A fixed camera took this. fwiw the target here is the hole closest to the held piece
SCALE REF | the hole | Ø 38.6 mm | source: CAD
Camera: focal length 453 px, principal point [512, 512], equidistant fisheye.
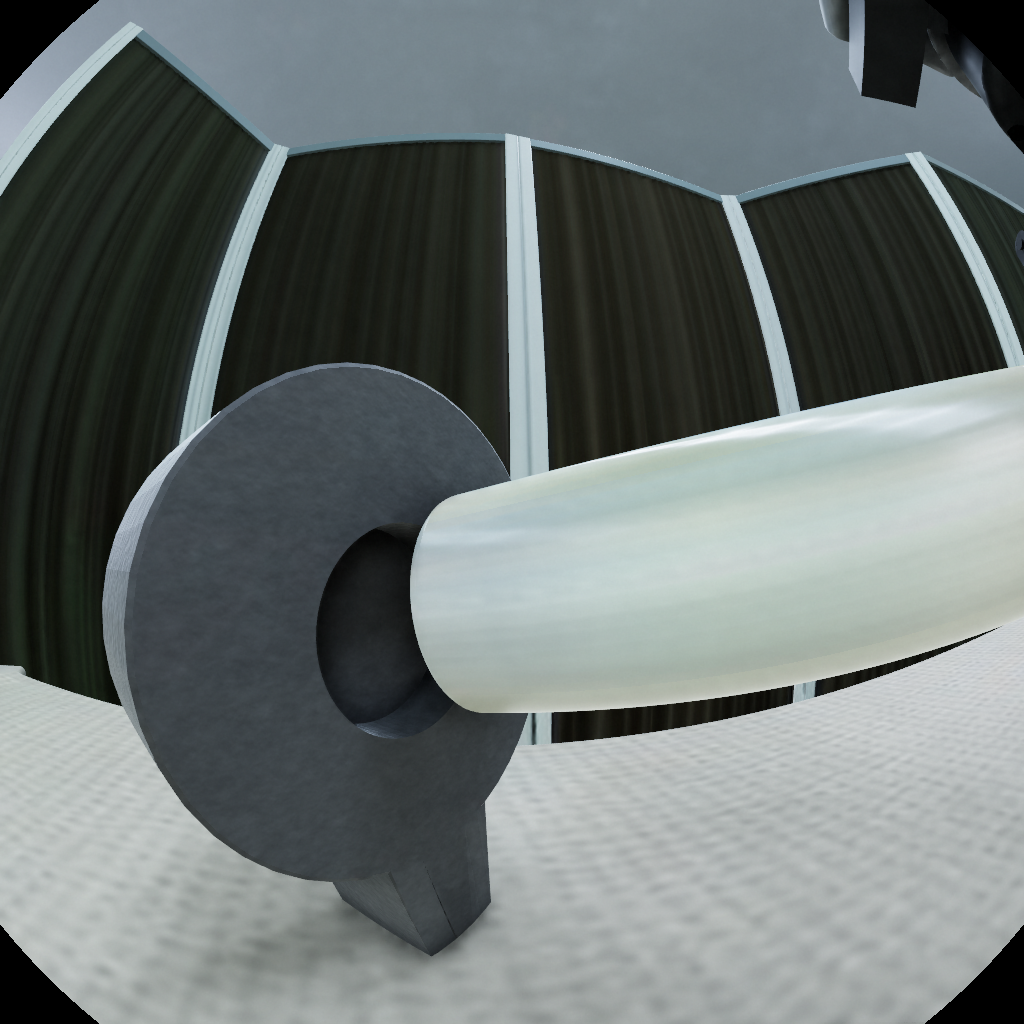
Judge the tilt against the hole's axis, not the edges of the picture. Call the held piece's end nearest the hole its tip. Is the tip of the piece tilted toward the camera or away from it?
toward
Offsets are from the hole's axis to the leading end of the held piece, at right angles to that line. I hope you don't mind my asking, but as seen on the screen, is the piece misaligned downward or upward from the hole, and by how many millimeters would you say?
Upward, 6 mm
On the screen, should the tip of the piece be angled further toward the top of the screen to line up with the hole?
Yes
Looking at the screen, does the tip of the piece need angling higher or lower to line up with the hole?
Higher
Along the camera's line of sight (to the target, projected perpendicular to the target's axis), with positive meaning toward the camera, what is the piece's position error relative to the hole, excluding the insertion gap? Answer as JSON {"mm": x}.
{"mm": -6}
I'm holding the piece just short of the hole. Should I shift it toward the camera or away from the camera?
I should shift it toward the camera.
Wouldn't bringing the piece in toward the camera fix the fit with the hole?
Yes
